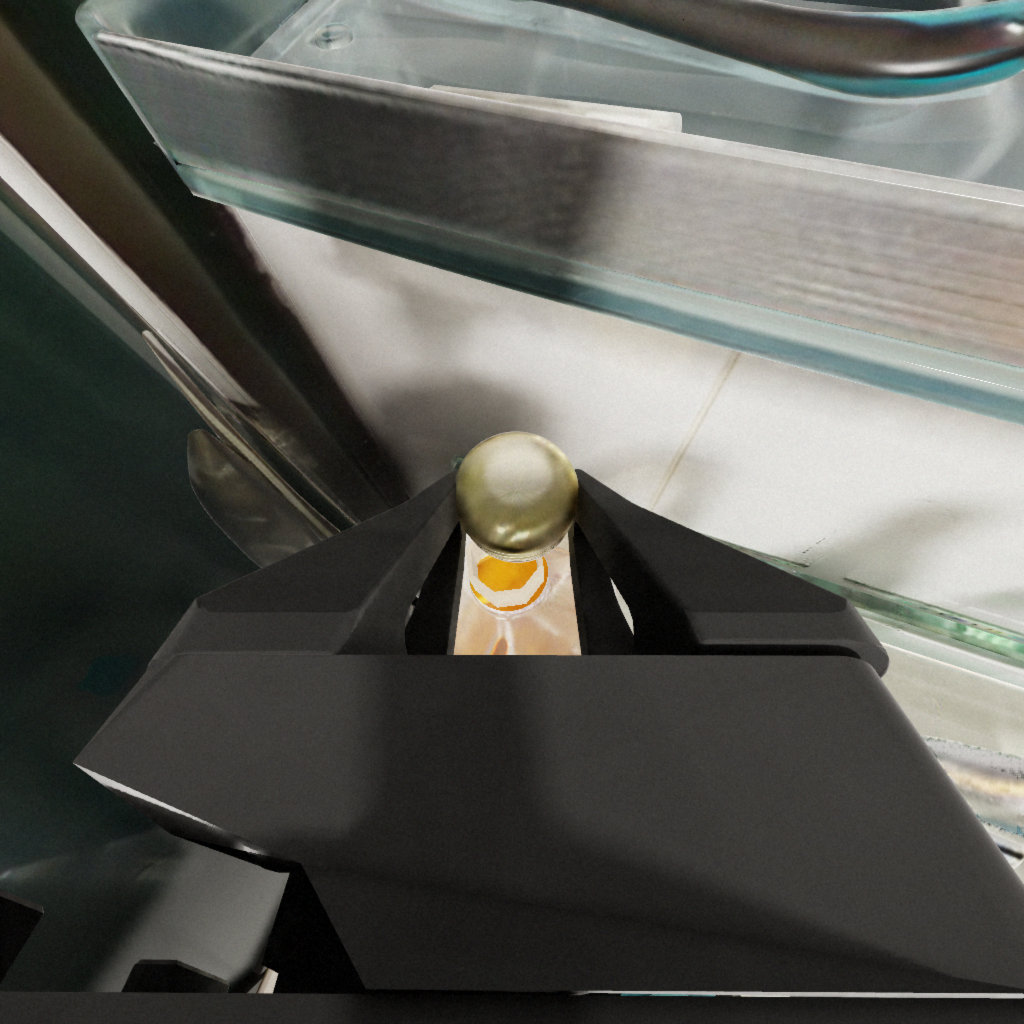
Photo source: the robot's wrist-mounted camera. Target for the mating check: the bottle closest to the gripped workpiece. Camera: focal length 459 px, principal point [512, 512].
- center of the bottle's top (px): [504, 557]
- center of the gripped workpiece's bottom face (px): [517, 506]
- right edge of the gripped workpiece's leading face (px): [571, 497]
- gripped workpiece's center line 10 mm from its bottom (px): [517, 499]
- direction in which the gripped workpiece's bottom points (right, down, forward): [0.00, 0.16, 0.99]
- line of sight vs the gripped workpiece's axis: 10 degrees
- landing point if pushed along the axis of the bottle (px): [520, 533]
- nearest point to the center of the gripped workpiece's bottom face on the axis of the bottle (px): [498, 533]
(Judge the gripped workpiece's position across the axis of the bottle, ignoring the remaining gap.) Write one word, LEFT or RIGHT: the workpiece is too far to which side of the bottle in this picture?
RIGHT
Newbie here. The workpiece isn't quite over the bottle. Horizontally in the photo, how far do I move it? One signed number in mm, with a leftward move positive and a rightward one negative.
+6 mm
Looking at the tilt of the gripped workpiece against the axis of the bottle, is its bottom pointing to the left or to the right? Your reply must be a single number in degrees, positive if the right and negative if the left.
-1
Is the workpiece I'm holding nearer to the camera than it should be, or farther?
It's farther than it should be.
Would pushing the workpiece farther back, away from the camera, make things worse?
Yes
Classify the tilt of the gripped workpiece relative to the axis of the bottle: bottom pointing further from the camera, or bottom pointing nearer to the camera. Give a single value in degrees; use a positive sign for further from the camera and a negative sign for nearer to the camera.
15
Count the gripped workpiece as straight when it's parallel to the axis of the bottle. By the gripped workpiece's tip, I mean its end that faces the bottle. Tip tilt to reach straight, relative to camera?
15° toward the camera.
